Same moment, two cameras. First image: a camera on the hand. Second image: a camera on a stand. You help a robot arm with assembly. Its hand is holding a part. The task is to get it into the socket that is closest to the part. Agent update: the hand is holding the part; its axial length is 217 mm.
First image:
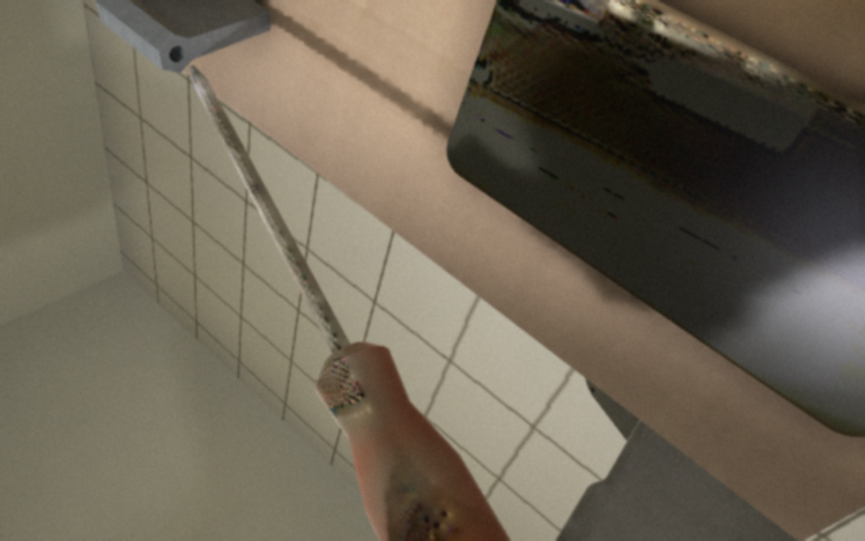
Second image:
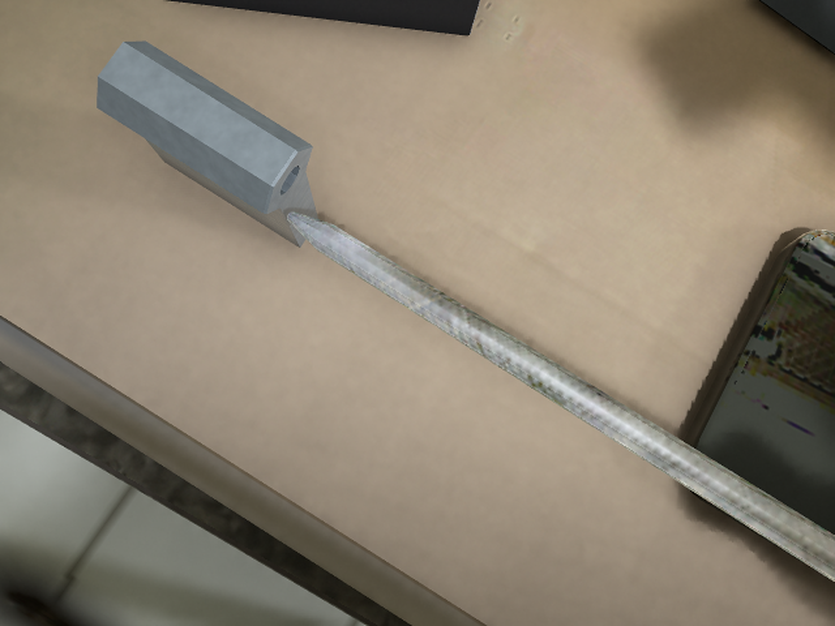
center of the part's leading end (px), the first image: x=192, y=67
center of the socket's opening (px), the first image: x=177, y=54
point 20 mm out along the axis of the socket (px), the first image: x=213, y=82
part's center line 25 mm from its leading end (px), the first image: x=216, y=111
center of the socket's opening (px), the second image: x=289, y=180
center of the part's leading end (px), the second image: x=290, y=216
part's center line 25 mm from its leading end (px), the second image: x=396, y=282
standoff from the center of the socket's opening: 3.0 mm
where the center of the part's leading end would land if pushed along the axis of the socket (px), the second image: x=276, y=207
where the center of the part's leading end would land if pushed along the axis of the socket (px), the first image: x=187, y=63
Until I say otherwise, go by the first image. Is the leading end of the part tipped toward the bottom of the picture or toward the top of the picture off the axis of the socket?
up
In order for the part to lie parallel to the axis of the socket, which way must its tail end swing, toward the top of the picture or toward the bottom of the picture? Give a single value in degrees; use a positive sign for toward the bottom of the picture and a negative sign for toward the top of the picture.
-16
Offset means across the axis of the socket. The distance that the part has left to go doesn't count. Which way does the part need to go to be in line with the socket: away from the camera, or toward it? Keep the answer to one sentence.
It needs to go toward the camera.
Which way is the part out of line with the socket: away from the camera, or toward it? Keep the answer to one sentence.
It is out of line away from the camera.
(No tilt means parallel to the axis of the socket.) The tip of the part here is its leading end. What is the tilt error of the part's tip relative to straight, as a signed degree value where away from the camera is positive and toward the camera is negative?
+10°
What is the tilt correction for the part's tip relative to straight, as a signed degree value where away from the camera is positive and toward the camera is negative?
-10°
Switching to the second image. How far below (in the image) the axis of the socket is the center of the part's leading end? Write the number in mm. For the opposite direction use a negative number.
5.4
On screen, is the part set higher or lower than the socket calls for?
lower
